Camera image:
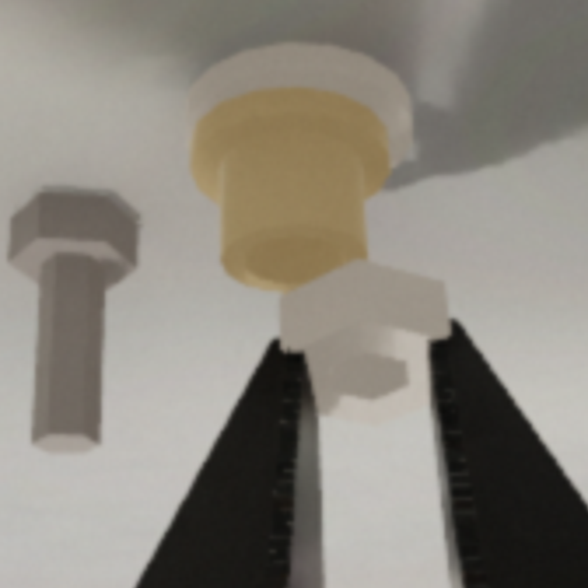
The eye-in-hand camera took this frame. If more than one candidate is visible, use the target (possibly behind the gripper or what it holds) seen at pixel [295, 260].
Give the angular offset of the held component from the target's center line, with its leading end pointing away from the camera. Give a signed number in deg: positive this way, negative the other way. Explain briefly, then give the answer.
If it were straight, the held component would be seen about 66° from end-on
It's seen about 53° from end-on
Its rear end leans 66 - 53 = 13° nearer to the camera, so its leading end points further from the camera
Answer: 13

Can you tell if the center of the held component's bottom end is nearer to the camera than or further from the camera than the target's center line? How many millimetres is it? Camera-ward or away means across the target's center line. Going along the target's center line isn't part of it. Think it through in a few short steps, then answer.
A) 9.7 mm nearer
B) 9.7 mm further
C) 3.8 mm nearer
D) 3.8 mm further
Leading end at x=365, y=317, target at x=295, y=260
Gap along the axis ≈ 2.7 mm
Pushed straight on, it lands at x=363, y=283
Its miss has a component of 25.1 px further from the camera
Scale that way ≈ 6.56 px/mm
Offset = 25.1 / 6.56 = 3.8 mm
Answer: D
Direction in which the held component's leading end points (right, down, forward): [-0.07, -0.84, 0.54]
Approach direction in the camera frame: [-0.06, -0.93, 0.35]
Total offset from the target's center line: 6.0 mm
